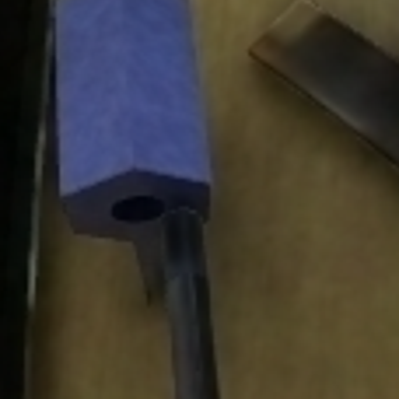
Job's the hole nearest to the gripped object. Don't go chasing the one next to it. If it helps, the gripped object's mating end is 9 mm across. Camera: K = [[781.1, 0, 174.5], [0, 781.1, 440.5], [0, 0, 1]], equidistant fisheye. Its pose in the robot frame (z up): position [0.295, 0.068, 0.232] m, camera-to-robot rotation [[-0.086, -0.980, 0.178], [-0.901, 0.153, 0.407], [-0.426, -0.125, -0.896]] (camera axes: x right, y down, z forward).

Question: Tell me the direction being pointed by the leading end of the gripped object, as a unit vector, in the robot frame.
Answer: [1.00, 0.00, -0.01]
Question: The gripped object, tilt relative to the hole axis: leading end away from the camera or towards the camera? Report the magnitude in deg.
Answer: 0°
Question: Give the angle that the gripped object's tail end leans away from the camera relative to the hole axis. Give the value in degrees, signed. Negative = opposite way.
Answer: 0
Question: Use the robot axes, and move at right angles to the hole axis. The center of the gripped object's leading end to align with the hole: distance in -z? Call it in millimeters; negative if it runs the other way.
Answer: -5.6
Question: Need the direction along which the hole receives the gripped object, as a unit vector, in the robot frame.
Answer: [1.00, 0.00, 0.00]
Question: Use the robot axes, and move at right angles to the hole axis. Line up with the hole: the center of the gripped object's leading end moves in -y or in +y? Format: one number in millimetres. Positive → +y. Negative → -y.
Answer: 7.1
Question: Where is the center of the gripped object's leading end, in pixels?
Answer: (181, 216)
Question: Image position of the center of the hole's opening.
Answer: (138, 209)
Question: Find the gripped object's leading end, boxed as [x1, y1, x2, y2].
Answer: [159, 206, 202, 226]
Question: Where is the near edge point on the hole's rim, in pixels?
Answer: (136, 196)
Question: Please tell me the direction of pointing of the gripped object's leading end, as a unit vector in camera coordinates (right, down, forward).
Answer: [-0.08, -0.98, 0.18]
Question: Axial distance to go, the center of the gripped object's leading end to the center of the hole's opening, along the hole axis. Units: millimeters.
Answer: 1.4 mm
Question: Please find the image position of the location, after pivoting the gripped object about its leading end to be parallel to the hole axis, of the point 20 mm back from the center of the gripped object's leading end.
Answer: (189, 303)
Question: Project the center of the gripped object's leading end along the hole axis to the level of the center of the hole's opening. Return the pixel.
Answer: (180, 210)
